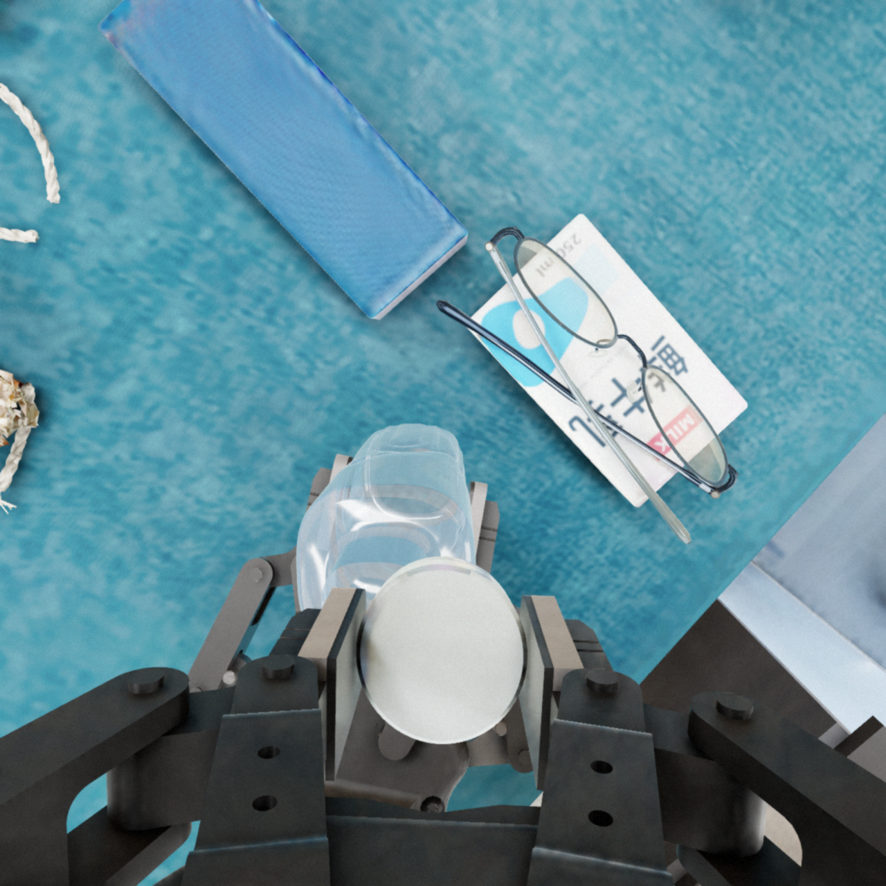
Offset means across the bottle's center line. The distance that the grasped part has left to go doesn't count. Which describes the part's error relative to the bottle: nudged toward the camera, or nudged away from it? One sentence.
It's nudged toward the camera.
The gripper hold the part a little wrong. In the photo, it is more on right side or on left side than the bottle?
Right side
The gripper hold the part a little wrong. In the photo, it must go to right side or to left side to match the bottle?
Left side
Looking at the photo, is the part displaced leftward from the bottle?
No
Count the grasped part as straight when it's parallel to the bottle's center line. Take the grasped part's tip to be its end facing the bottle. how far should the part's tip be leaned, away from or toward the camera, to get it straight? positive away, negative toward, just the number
-12°
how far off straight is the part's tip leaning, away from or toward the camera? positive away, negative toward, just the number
+12°
